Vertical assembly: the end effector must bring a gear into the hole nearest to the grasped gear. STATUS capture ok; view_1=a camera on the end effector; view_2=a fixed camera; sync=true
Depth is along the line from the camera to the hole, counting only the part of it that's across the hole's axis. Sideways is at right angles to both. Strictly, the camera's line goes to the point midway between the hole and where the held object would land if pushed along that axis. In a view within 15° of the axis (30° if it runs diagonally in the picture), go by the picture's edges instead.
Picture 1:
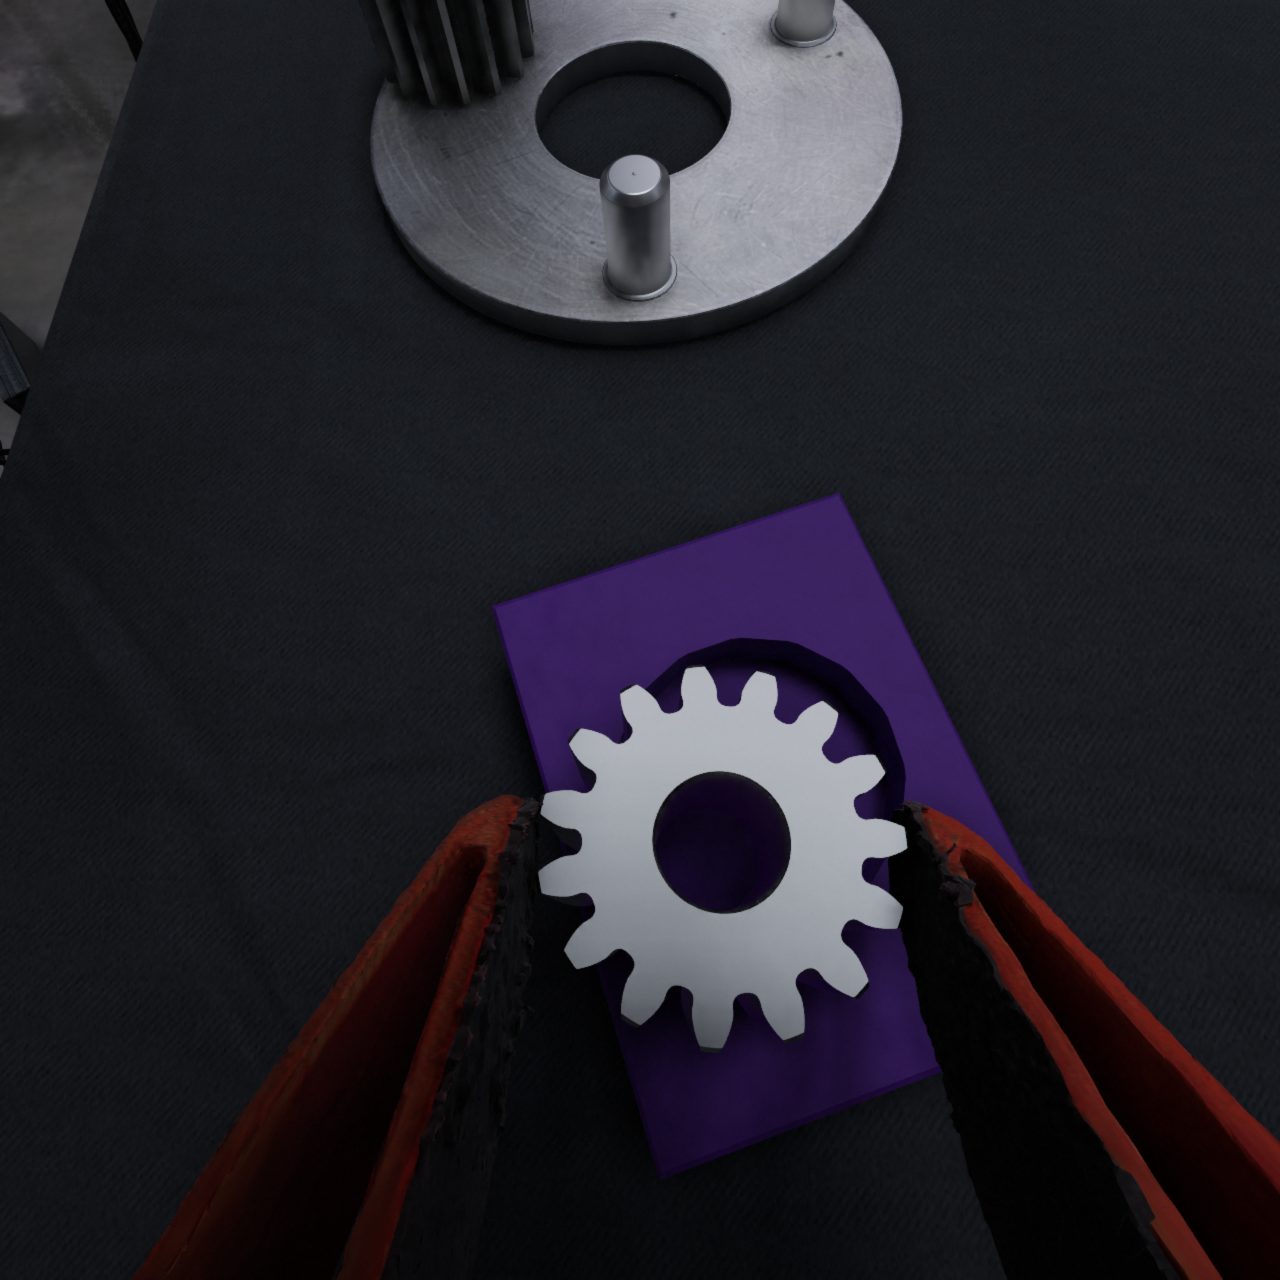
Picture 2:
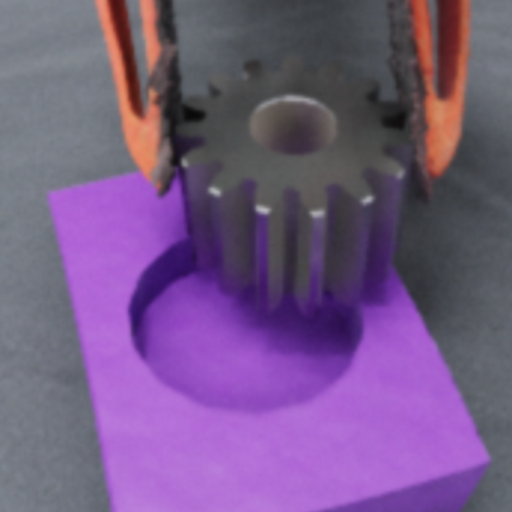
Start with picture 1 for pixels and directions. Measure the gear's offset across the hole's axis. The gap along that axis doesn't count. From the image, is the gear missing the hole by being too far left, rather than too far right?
Yes
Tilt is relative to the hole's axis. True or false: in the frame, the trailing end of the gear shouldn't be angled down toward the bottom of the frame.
False
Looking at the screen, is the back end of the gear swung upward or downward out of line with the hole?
upward
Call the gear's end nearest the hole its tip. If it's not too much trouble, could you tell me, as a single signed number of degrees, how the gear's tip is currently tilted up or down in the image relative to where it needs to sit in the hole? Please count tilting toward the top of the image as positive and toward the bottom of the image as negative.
-3°
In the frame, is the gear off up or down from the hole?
down
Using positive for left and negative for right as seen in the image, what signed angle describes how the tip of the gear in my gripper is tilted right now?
2°
